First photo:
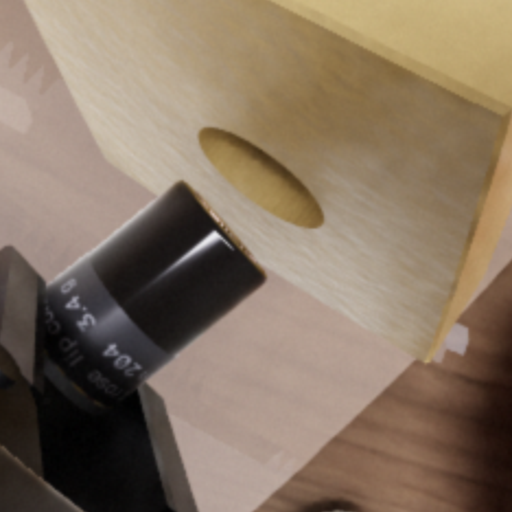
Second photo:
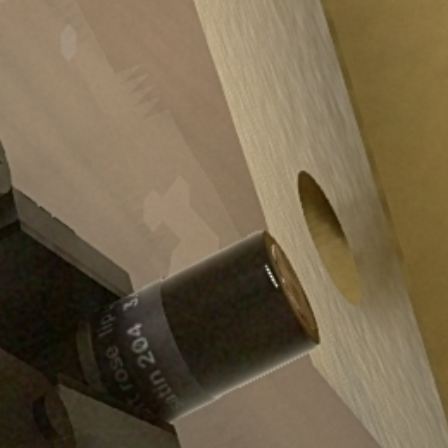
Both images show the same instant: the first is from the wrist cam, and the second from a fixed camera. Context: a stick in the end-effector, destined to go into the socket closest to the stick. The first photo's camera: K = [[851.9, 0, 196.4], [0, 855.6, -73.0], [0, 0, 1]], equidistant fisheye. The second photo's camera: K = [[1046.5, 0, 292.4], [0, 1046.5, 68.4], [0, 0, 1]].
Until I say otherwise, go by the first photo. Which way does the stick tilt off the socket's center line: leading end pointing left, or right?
Right

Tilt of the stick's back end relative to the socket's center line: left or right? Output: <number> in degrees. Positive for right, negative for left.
-11

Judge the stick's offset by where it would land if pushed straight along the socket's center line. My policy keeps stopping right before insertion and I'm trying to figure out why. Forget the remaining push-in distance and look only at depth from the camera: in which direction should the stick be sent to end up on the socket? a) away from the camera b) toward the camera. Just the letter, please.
b

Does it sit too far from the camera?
Yes.

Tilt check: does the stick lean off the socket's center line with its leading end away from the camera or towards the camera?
Towards

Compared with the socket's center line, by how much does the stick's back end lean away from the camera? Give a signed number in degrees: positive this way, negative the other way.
16
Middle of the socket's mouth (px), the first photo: (259, 179)
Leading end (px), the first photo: (227, 227)
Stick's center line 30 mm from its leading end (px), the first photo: (56, 364)
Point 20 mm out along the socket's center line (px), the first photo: (162, 299)
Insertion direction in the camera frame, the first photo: [0.61, -0.64, 0.46]
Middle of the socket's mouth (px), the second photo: (327, 238)
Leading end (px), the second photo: (294, 285)
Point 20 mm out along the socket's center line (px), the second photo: (194, 294)
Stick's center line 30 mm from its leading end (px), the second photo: (106, 379)
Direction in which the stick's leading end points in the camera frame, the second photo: [0.89, -0.46, -0.06]
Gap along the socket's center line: 6.3 mm
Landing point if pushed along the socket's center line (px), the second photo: (335, 267)
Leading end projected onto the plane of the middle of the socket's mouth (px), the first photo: (255, 191)
